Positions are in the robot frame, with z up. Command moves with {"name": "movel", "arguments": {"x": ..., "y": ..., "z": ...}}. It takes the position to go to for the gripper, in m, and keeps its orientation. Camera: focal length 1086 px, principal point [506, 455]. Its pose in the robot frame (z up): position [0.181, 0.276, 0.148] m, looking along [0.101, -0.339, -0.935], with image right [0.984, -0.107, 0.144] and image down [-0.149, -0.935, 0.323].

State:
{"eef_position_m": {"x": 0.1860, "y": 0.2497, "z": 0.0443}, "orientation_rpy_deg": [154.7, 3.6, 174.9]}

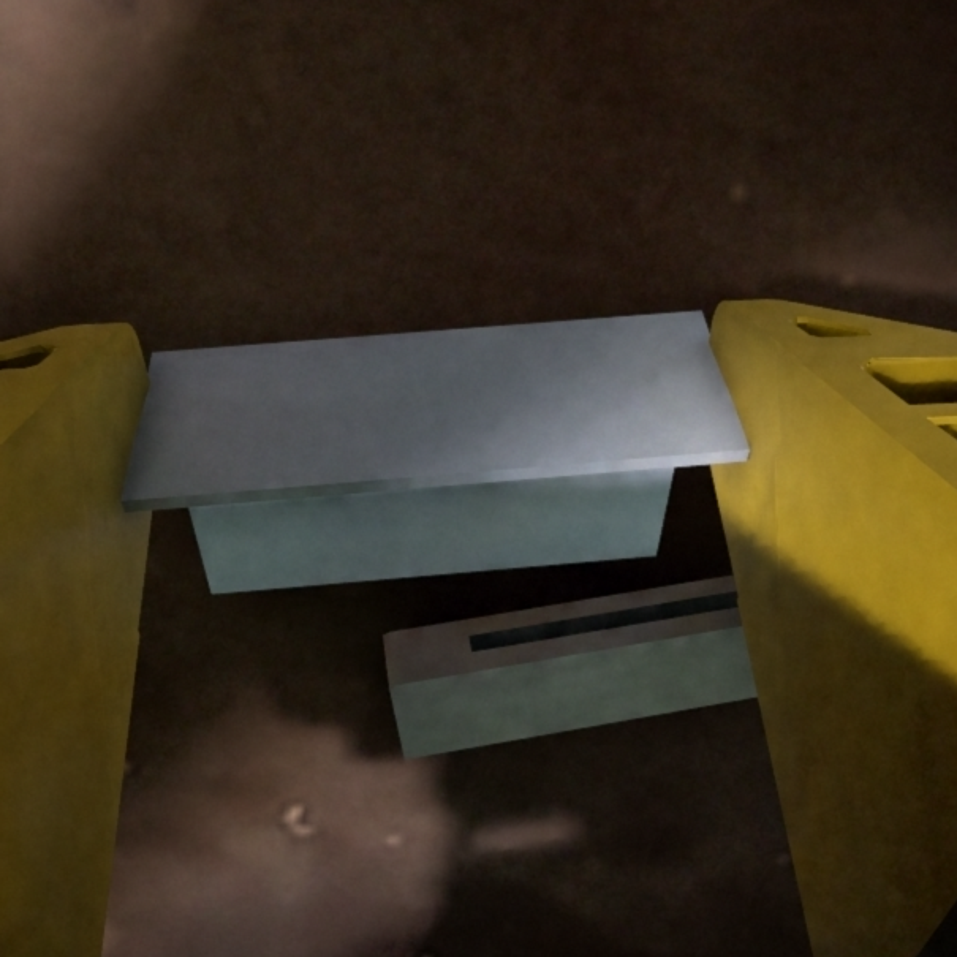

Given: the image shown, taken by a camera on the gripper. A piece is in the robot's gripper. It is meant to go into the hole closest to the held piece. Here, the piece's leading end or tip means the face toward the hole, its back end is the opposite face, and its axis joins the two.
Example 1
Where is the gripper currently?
{"x": 0.1860, "y": 0.2497, "z": 0.0443}
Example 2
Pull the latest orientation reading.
[154.7, 3.6, 174.9]
